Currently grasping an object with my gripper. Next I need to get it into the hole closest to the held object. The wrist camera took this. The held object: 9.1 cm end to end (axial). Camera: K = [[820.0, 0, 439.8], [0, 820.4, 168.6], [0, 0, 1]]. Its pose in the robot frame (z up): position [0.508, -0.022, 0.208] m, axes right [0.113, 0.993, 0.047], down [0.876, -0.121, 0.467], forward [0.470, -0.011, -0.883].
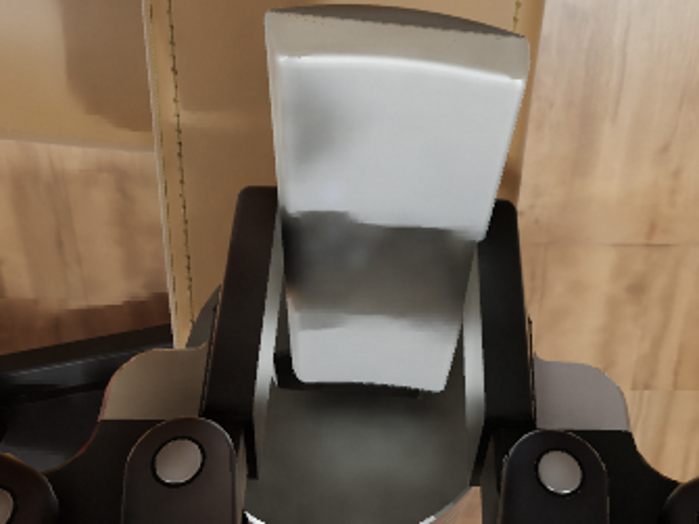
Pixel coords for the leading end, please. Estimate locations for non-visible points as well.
(370, 369)

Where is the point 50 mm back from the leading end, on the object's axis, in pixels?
(382, 230)

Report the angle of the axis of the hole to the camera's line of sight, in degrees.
21°

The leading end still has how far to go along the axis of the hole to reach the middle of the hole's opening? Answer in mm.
9.1 mm

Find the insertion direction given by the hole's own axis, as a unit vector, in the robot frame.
[0.87, -0.18, -0.47]

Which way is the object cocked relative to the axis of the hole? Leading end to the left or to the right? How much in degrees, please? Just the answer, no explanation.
0°

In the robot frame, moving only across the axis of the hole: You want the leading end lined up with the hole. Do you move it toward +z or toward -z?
-z

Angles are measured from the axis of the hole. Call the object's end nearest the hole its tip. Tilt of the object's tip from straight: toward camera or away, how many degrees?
Toward, 4°

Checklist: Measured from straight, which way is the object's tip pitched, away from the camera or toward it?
The tip is pitched 4° toward the camera.

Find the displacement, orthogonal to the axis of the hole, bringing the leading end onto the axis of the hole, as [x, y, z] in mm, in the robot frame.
[-2.6, -3.9, -3.4]

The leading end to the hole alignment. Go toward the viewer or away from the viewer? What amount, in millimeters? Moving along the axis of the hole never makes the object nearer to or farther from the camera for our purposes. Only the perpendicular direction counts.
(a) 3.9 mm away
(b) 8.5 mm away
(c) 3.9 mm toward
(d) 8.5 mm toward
a

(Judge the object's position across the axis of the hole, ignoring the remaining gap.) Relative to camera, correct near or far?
Far
